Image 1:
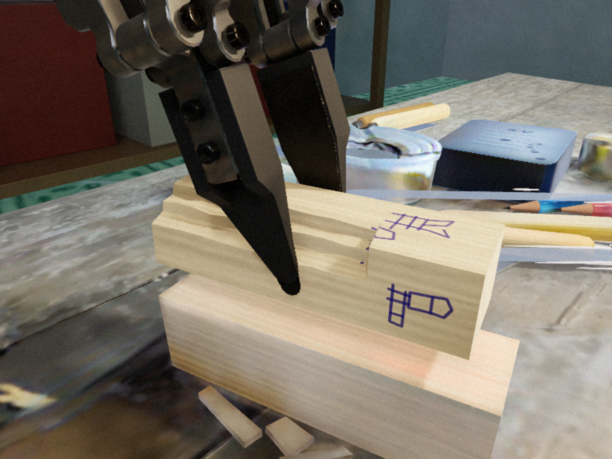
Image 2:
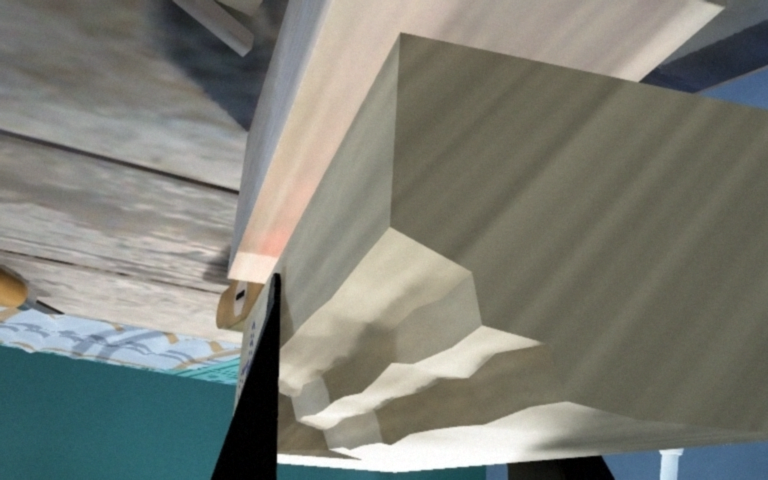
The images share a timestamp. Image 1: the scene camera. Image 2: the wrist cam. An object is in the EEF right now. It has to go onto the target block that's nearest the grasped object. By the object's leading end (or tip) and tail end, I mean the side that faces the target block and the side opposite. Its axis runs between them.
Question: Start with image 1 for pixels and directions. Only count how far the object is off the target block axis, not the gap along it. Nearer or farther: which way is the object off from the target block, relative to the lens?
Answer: Farther

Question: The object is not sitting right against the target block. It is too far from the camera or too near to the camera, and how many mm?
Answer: Too far from the camera, by 5 mm.

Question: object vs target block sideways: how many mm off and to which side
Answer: 4 mm, left

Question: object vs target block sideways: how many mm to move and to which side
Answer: 4 mm, right

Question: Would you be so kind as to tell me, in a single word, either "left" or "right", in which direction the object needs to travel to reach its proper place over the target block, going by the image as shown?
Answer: right
